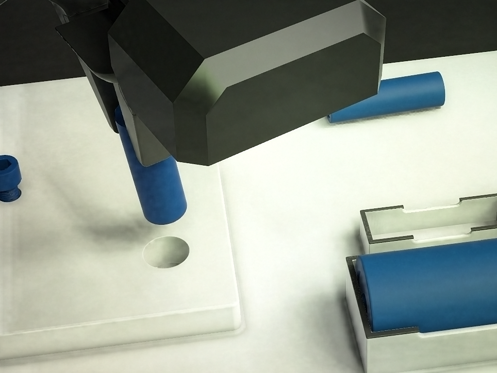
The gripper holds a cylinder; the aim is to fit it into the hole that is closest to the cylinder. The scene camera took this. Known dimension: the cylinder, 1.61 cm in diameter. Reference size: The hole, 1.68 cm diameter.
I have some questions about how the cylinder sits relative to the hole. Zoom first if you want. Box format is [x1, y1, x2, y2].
[50, 120, 250, 320]
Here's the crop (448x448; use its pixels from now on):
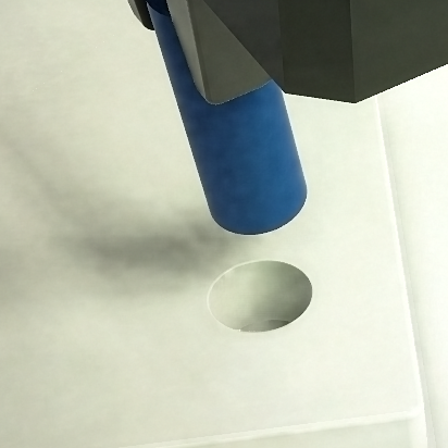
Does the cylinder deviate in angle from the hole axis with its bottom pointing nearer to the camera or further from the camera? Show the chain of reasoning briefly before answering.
Bottom at (258, 199)
20 mm back along its center line: (234, 113)
If it were straight, that would be at (245, 103)
The difference has a component of 8.0 px nearer to the camera
At about 4.01 px/mm, that's 8.0 / 4.01 = 2.0 mm
Its back end leans asin(2.0 / 20) = 6° that way, so its bottom points further from the camera
=> further
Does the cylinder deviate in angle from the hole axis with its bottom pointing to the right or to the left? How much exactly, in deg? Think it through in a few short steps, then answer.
Bottom at (258, 199)
20 mm back along its center line: (234, 113)
If it were straight, that would be at (245, 103)
The difference has a component of 12.0 px to the left
At about 6.42 px/mm, that's 12.0 / 6.42 = 1.9 mm
Its back end leans asin(1.9 / 20) = 5° that way, so its bottom points to the right
=> 5° right
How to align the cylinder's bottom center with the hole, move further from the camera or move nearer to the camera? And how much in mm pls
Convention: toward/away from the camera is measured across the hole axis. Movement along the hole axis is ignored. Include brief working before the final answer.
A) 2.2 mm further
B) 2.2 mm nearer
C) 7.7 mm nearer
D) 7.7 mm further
Bottom at (258, 199), hole at (260, 295)
Gap along the axis ≈ 13.7 mm
Pushed straight in, it lands at (267, 261)
Its miss has a component of 31.9 px further from the camera
Scale that way ≈ 4.13 px/mm
Offset = 31.9 / 4.13 = 7.7 mm
=> C
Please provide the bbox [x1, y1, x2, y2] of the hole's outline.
[209, 260, 311, 330]
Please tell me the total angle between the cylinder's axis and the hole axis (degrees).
8
